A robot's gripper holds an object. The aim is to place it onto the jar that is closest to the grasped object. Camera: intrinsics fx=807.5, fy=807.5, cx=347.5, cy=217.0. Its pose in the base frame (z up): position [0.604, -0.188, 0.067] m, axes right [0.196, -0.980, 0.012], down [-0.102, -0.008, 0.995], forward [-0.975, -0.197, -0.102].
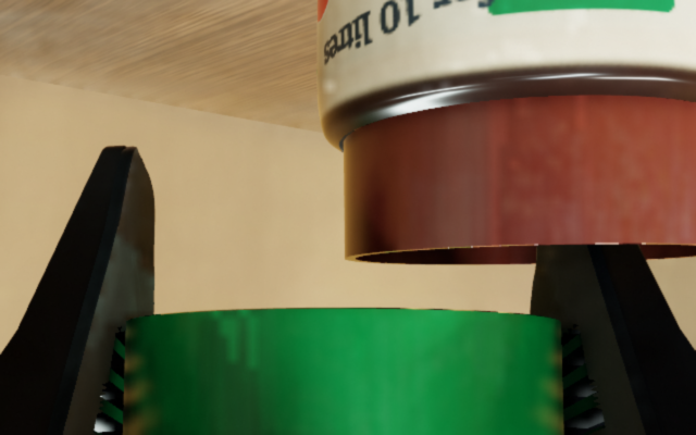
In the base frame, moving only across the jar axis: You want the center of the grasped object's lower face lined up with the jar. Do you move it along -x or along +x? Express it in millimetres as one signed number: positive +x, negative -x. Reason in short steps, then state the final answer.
Move right ≈ 30.0 mm, along [0.30, -0.95, 0.00]
Move farther from the camera ≈ -0.3 mm, along [-0.95, -0.30, 0.00]
x: 30.0 × 0.3 + -0.3 × -0.95 = 9.3 mm
=> 9.3
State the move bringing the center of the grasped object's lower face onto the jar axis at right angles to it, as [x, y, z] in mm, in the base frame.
[9.3, -28.5, 0.0]
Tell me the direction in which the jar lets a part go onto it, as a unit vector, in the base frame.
[0.00, 0.00, -1.00]
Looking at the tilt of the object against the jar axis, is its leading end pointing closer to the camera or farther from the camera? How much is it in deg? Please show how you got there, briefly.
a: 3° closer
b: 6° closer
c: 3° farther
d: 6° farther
If it were straight, the object would be seen about 92° from end-on
It's seen about 86° from end-on
Its tail end leans 92 - 86 = 6° closer to the camera, so its leading end points farther from the camera
=> d
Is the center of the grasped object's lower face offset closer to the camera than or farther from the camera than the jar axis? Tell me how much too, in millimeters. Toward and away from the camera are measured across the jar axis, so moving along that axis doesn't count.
farther, 0.3 mm
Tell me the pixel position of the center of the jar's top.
[532, 256]
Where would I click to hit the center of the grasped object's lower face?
[343, 324]
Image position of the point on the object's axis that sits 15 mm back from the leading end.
[343, 421]
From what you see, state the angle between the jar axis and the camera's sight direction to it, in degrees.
87°
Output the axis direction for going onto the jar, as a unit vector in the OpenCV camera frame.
[-0.01, -0.99, 0.10]
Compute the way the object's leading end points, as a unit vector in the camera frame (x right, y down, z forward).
[0.00, -0.98, 0.19]
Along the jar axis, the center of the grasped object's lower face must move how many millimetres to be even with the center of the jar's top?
10.3 mm
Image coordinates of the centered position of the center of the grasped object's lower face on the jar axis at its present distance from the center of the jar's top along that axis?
[535, 322]
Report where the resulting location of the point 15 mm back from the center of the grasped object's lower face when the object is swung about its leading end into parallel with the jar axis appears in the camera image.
[344, 420]
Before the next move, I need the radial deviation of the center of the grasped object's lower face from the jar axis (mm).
30.0 mm
